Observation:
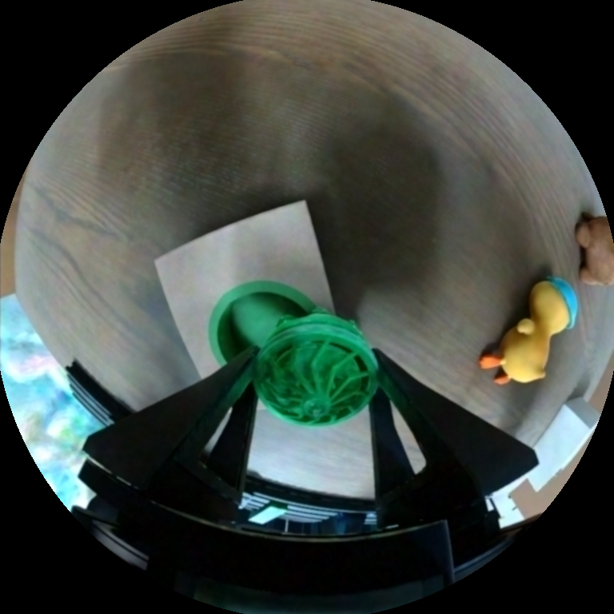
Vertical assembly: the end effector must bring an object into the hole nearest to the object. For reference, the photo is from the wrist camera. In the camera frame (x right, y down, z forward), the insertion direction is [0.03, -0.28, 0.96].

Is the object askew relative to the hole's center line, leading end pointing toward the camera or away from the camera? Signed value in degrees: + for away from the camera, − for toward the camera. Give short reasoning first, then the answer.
Leading end at x=315, y=355
30 mm back along its center line: x=315, y=398
If it were straight, that would be at x=315, y=395
The difference has a component of 3.2 px away from the camera
At about 2.1 px/mm, that's 3.2 / 2.1 = 1.5 mm
Its rear end leans asin(1.5 / 30) = 3° that way, so its leading end points toward the camera
Answer: -3
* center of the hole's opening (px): x=265, y=343
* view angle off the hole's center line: 29°
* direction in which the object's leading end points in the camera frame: [0.03, -0.33, 0.94]
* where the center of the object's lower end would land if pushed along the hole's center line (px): x=315, y=353
